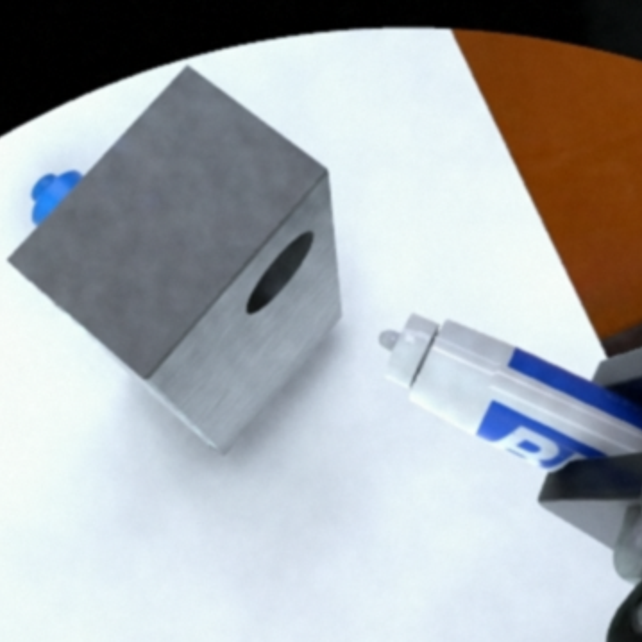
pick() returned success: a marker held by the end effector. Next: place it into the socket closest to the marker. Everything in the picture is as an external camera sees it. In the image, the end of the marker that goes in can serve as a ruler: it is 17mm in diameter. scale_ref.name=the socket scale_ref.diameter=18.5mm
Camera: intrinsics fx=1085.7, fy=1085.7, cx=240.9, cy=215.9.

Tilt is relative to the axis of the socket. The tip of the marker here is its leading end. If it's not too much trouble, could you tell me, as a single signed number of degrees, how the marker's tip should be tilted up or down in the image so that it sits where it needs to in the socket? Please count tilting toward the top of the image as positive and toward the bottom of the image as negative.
+13°
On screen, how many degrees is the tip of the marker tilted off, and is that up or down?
13°, down
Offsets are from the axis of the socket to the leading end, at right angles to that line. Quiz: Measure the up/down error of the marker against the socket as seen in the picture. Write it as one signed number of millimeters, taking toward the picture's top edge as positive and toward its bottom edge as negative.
+2.3 mm
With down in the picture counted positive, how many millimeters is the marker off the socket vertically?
-2.3 mm
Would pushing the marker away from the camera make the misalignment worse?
Yes
